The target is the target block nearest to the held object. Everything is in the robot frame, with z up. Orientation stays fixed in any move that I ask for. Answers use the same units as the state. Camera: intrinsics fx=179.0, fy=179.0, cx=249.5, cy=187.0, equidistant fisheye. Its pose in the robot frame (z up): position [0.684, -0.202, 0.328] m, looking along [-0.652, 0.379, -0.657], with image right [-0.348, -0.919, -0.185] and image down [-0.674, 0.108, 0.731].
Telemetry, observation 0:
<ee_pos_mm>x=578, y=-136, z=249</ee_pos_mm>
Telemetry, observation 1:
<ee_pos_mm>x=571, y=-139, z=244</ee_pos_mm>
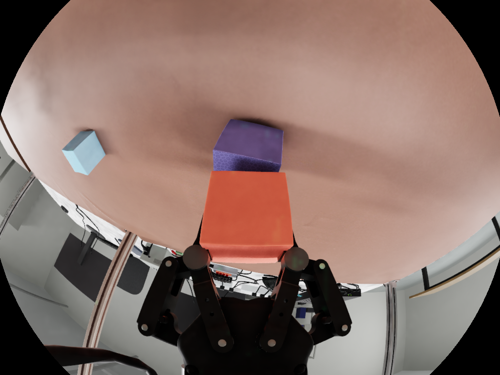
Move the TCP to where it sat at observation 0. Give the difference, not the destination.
x=7, y=3, z=5
